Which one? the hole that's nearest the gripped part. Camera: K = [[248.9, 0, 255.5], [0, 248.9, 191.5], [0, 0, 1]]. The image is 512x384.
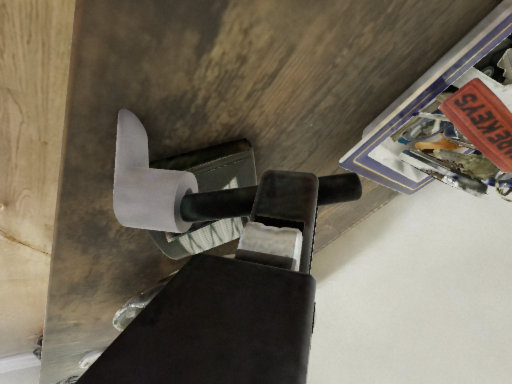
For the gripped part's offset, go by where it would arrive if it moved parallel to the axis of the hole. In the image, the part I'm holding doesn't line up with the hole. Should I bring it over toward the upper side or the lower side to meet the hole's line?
upper
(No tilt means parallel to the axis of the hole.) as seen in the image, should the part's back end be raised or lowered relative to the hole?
it should be lowered.
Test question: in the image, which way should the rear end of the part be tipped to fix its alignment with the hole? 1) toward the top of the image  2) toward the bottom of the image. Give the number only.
2
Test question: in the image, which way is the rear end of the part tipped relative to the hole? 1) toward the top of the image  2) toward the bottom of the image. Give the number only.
1
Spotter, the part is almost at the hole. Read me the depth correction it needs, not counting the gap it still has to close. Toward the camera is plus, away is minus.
-8.6 mm
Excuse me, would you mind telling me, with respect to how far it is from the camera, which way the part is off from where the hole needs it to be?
Too near the camera
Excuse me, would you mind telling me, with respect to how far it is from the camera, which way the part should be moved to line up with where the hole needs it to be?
Farther from the camera
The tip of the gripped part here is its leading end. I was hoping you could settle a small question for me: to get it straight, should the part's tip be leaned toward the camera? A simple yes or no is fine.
Yes
